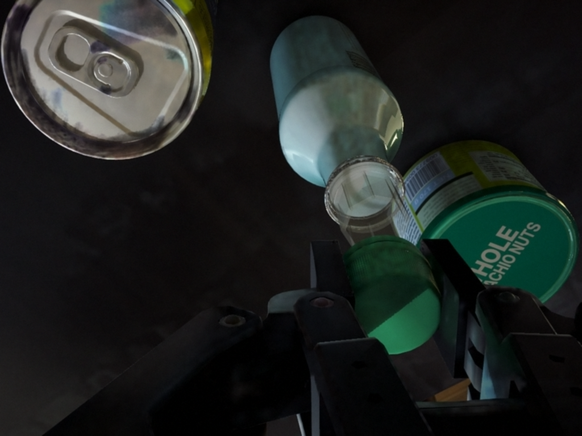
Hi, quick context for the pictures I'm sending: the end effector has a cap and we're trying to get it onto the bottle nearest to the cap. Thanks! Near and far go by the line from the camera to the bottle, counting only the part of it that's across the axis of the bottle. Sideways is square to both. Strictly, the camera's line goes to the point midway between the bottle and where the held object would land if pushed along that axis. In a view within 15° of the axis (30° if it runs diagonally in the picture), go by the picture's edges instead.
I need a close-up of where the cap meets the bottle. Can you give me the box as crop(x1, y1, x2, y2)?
crop(250, 160, 490, 400)
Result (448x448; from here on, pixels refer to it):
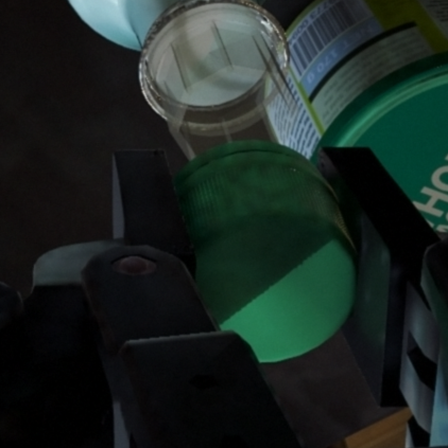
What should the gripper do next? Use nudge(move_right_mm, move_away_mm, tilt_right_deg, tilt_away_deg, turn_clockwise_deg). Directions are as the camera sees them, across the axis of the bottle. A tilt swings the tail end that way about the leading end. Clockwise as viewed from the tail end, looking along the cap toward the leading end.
nudge(3.3, -1.9, 1, 6, 0)
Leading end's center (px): (244, 214)
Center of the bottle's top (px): (234, 120)
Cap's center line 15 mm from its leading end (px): (263, 273)
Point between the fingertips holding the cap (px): (237, 211)
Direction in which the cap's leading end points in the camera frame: [-0.03, -0.45, 0.89]
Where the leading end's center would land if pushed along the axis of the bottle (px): (218, 136)
